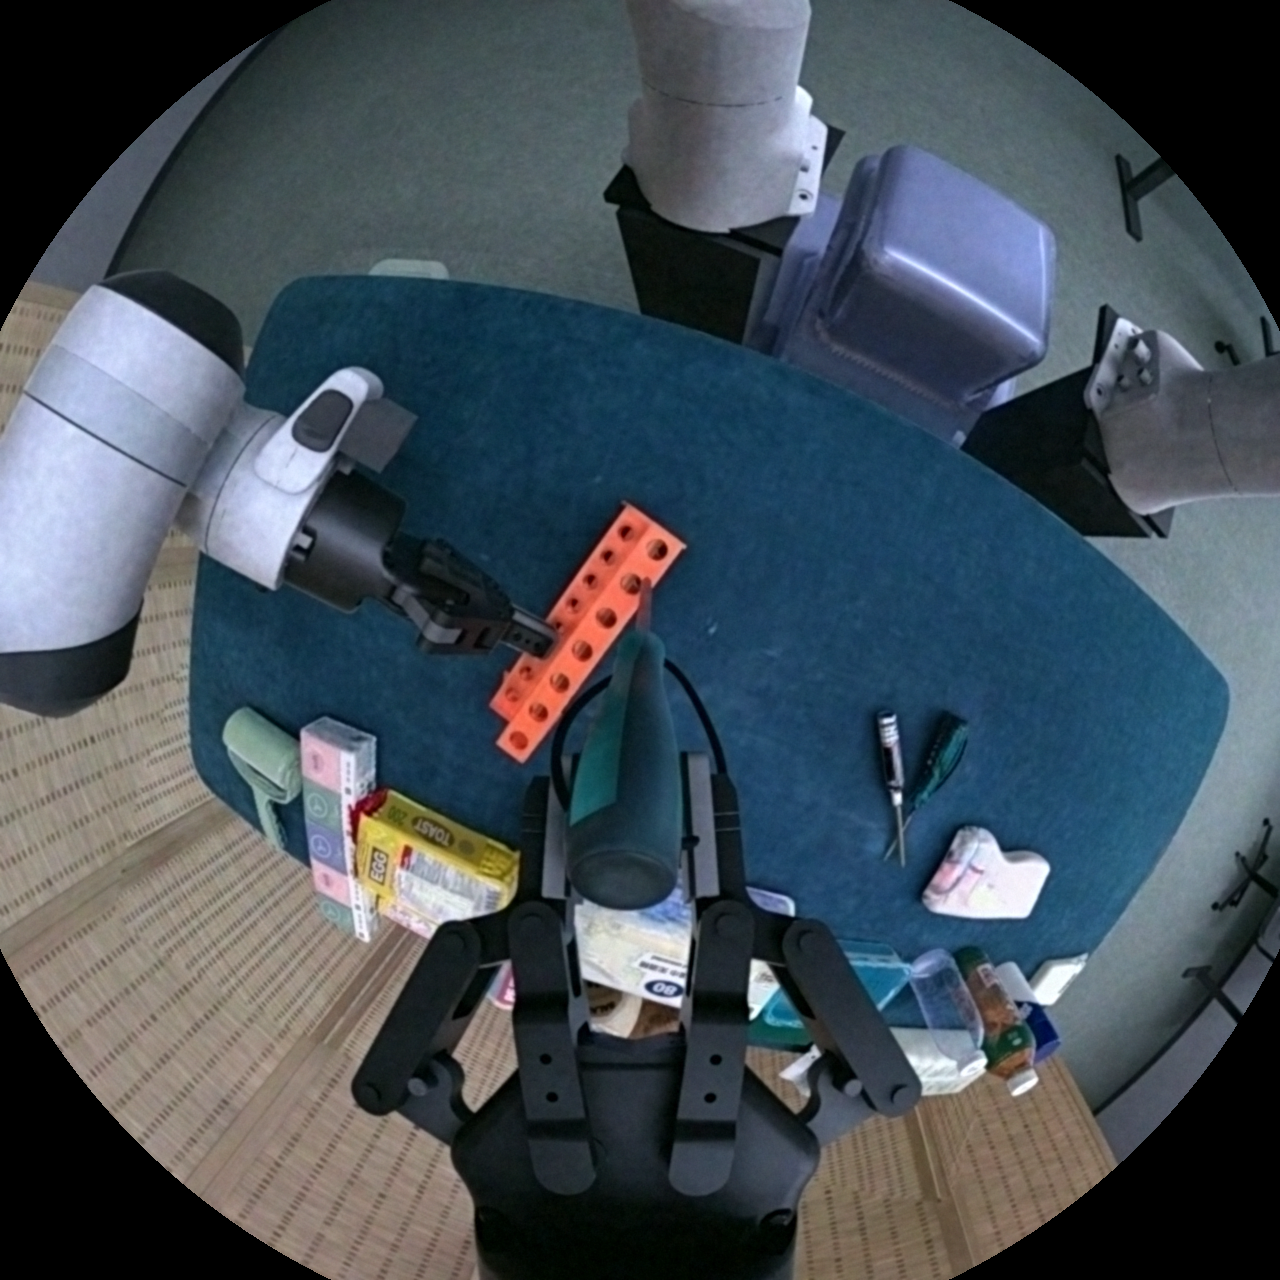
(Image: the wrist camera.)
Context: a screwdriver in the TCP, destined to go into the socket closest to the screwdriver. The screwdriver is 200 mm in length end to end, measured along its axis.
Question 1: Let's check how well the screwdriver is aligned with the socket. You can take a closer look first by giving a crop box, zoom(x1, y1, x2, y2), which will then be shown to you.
zoom(580, 510, 710, 640)
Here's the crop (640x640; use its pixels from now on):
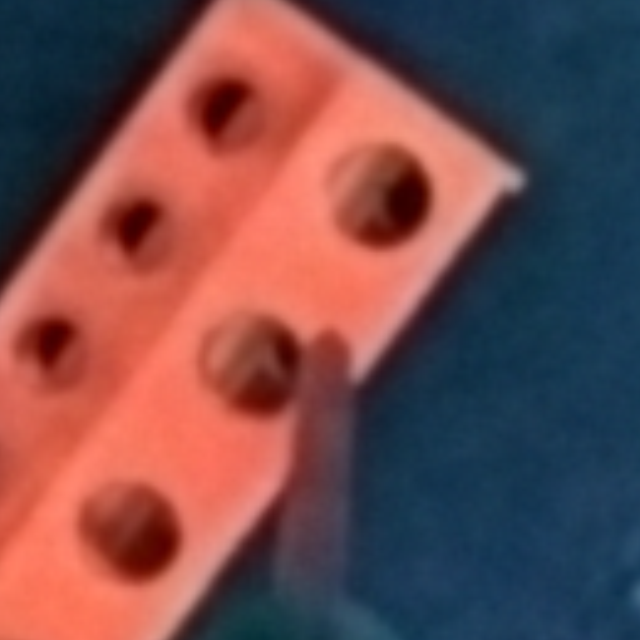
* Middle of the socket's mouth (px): (377, 196)
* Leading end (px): (329, 334)
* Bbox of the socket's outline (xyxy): [324, 143, 430, 248]
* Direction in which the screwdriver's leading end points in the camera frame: [0.04, -0.41, 0.91]
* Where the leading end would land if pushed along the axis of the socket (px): (339, 328)

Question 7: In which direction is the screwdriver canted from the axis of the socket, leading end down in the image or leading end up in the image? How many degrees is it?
Up, 14°

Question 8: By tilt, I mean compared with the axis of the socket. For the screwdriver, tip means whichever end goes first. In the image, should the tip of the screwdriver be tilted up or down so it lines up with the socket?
down

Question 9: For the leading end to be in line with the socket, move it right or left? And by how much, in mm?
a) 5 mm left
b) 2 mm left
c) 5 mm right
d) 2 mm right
c

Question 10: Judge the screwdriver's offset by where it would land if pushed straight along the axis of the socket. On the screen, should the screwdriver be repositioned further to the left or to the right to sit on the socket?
It should be repositioned further to the right.

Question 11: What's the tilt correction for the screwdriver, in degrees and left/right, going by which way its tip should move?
4° right

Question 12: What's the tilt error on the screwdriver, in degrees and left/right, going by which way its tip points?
4° left

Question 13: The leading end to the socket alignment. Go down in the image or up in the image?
Up
